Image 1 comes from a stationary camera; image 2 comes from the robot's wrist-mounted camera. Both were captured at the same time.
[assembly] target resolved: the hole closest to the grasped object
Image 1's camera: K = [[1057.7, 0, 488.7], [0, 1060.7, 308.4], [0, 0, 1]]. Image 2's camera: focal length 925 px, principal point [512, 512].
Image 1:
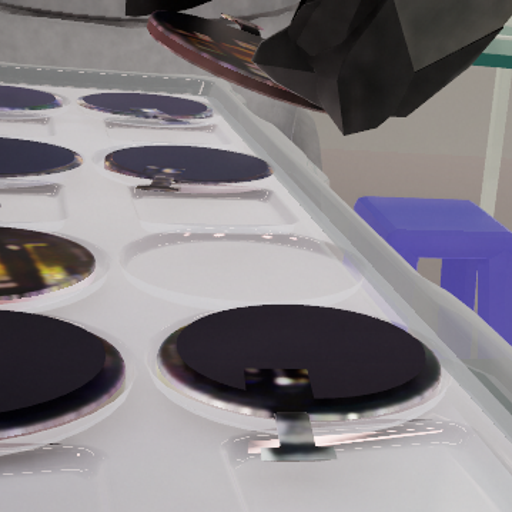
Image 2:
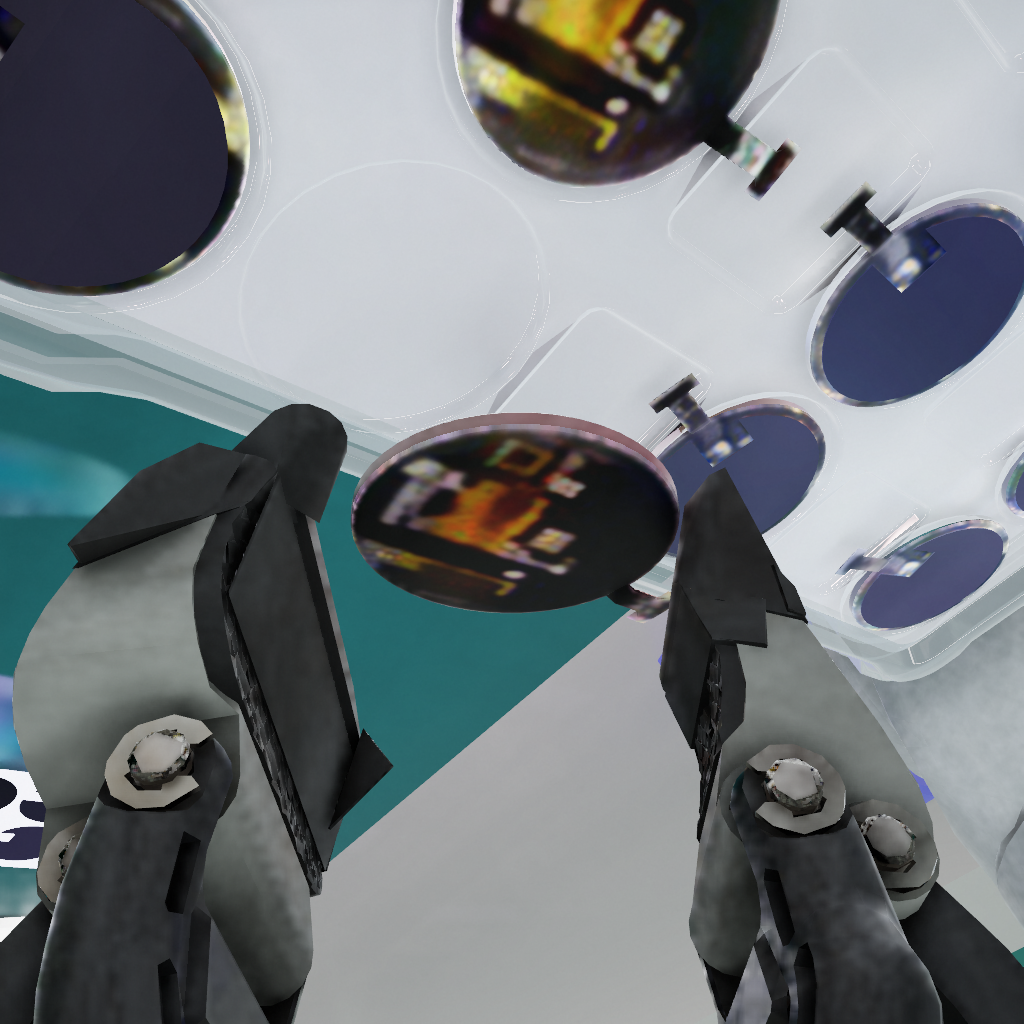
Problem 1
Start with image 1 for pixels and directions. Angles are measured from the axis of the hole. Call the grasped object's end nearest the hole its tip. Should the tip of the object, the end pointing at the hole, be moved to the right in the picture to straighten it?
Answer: Yes

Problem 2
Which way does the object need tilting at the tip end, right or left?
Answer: Right

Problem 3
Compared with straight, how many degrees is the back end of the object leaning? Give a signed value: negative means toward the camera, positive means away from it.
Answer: -3°

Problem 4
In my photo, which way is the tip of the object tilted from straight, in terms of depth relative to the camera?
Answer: Away from the camera

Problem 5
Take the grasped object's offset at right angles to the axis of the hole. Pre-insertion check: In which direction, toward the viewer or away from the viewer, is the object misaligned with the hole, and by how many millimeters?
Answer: Away from the viewer, 14 mm

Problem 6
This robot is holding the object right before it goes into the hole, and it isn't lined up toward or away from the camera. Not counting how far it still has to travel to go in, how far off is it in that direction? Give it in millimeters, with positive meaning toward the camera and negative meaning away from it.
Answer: -14 mm

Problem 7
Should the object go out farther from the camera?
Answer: No
